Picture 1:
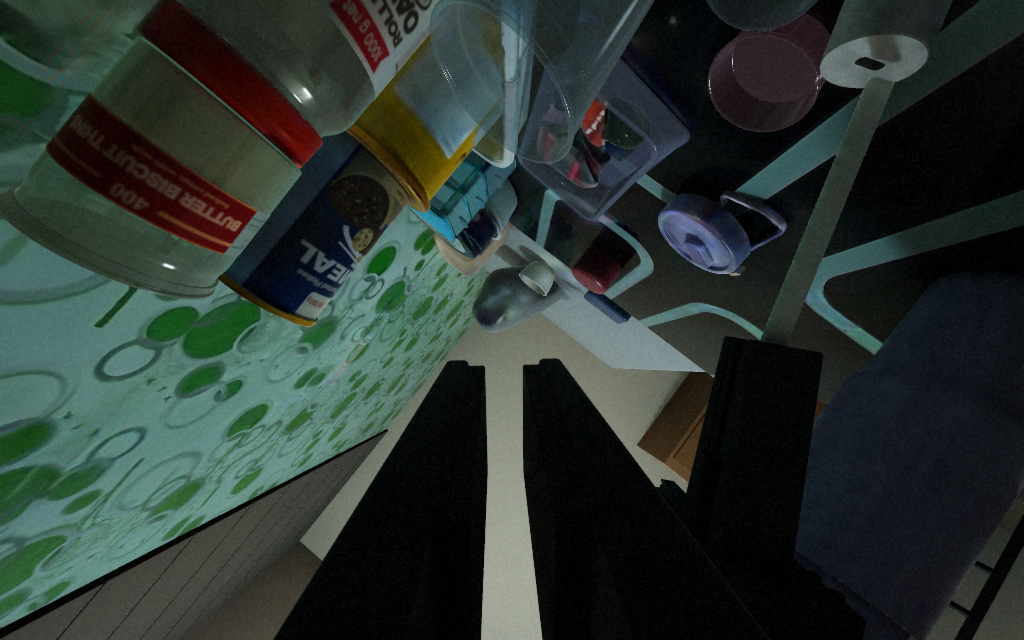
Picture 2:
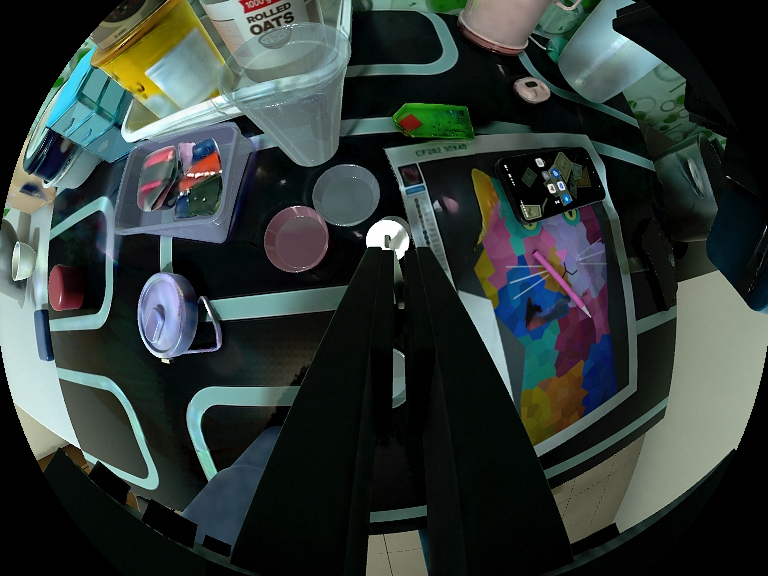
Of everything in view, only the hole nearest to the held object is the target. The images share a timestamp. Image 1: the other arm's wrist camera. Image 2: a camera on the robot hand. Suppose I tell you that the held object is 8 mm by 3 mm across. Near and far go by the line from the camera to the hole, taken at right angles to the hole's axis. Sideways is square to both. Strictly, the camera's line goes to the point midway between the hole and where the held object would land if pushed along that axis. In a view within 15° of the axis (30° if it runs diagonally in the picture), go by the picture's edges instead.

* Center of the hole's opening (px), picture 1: (869, 63)
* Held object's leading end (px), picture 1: (880, 82)
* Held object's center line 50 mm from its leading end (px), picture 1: (826, 212)
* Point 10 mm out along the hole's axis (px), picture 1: (858, 92)
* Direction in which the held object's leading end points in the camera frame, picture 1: [0.39, -0.92, 0.02]
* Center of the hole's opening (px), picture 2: (387, 241)
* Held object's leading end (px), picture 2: (392, 248)
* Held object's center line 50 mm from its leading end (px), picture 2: (394, 260)
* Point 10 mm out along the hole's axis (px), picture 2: (385, 244)
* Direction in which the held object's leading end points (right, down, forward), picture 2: [0.01, -0.25, 0.97]
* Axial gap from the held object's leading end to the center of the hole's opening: 7.4 mm
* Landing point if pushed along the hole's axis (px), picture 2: (393, 246)
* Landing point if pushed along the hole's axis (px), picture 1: (889, 60)
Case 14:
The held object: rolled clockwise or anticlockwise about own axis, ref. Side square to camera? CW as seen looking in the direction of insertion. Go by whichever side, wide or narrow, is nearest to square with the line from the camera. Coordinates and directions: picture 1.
Clockwise
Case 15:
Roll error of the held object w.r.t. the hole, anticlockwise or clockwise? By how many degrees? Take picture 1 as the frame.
Anticlockwise, 10.2°
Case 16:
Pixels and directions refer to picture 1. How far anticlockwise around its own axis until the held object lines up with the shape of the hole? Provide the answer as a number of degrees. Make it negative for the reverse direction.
-10.2
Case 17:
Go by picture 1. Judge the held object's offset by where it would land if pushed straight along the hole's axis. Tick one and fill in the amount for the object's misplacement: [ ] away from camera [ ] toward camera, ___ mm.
Toward camera, 1.2 mm
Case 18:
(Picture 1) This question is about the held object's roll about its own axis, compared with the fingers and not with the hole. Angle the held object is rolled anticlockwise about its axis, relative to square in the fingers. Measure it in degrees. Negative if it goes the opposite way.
9.8
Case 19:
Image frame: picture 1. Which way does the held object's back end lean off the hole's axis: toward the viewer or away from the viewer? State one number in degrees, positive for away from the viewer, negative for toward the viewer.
-8.6
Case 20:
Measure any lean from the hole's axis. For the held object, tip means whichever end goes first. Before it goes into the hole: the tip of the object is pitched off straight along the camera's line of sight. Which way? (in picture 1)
Away from the lens
